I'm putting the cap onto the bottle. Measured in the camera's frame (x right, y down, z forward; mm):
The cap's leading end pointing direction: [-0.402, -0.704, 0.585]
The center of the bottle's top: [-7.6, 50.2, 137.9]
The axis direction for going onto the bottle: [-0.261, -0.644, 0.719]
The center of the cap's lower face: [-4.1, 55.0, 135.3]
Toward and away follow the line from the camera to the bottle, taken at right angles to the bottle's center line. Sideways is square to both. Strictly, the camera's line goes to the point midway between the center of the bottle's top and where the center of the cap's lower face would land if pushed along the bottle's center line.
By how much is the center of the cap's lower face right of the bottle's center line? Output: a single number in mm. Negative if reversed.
1.9

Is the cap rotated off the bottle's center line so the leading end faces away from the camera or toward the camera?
toward

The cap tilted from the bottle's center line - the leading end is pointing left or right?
left

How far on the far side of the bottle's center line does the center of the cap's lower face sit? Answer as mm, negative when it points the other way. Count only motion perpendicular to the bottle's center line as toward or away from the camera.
2.0
